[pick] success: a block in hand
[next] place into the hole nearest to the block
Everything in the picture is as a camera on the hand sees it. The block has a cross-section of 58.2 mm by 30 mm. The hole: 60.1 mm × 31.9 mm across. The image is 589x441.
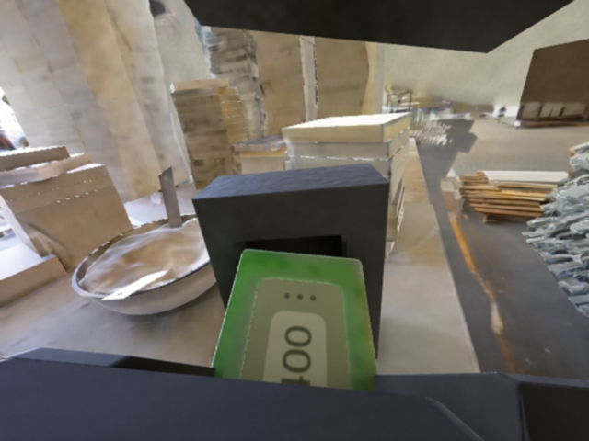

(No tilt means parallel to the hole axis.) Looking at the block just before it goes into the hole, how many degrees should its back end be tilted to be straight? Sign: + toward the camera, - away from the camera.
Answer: +20°
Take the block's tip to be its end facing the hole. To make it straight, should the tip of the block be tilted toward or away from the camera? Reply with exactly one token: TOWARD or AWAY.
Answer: AWAY
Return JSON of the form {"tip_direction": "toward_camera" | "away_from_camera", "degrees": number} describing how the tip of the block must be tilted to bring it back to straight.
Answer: {"tip_direction": "away_from_camera", "degrees": 20}
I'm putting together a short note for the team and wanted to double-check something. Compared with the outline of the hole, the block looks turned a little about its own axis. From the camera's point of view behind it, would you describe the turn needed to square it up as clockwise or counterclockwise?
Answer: Counterclockwise
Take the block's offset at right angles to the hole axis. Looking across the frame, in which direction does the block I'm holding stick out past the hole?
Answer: To the right.
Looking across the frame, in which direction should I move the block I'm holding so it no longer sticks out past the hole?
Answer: To the left.
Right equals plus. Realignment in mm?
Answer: -5 mm
